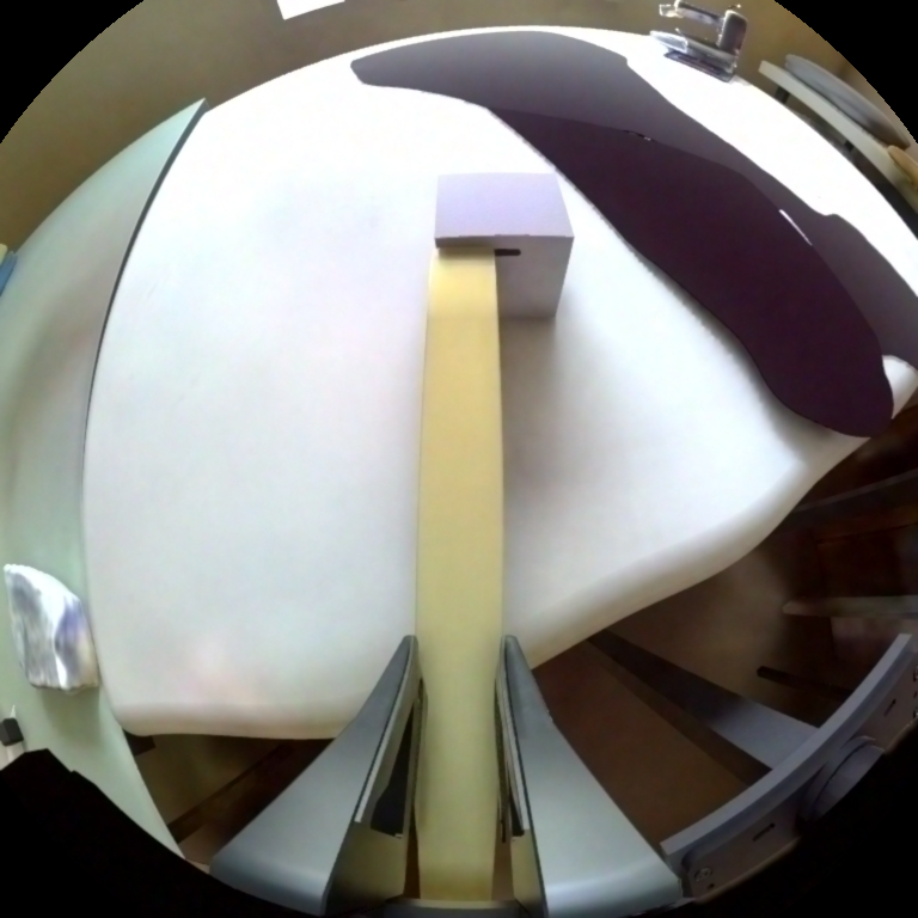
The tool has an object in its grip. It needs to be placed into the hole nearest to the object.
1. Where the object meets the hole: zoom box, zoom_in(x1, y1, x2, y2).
zoom_in(370, 200, 590, 420)
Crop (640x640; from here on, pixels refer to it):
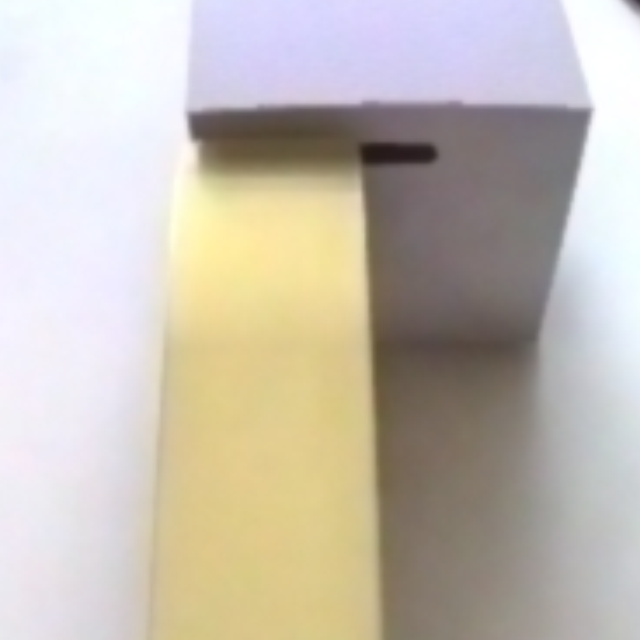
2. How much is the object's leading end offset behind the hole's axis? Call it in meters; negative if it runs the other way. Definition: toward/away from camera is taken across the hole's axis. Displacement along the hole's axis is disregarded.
-0.0030
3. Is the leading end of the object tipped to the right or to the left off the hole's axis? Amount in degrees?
1° right
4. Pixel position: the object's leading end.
x=268, y=145
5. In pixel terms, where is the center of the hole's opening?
x=343, y=154
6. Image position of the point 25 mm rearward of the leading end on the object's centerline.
x=267, y=271
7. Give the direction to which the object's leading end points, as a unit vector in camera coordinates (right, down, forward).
[0.01, -0.96, 0.27]
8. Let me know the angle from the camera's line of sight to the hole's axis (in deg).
44
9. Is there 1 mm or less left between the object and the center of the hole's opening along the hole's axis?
yes
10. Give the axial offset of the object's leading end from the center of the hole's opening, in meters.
0.0006
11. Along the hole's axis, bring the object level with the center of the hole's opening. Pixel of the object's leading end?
x=268, y=142
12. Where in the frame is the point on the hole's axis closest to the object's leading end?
x=344, y=157
